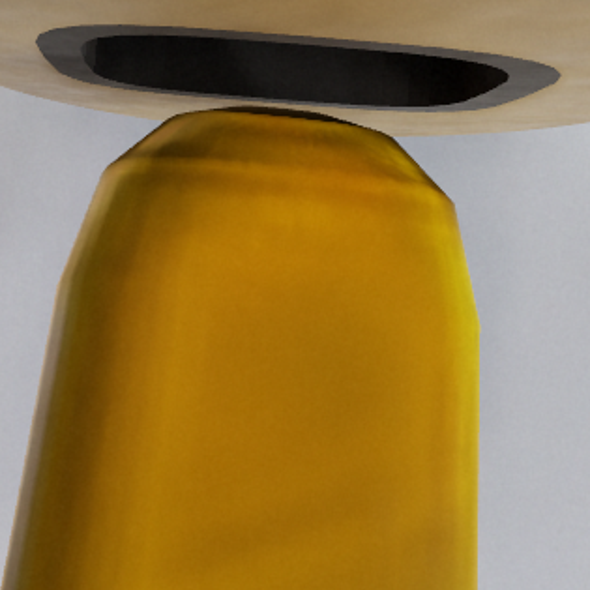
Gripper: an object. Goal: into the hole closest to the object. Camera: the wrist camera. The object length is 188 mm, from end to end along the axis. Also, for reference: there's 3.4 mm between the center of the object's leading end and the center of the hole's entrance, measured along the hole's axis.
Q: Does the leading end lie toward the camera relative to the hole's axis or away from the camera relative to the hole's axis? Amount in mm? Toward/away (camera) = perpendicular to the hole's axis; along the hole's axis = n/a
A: away, 0.3 mm
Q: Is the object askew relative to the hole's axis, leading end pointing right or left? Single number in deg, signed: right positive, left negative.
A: 0
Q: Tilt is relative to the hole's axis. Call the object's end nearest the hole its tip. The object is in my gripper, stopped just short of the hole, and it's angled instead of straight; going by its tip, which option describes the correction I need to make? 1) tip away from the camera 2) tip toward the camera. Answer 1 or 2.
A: 2
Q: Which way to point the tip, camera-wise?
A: Toward the camera.
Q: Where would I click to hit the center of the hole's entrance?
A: [284, 76]
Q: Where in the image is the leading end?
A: [281, 120]
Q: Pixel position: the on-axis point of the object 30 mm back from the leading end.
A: [243, 546]
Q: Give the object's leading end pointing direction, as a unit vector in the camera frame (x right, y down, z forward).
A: [0.12, -0.95, 0.28]
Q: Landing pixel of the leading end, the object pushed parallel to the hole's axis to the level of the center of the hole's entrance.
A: [284, 77]
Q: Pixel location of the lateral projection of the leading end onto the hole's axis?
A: [280, 120]
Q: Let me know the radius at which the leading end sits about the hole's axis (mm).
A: 0.3 mm
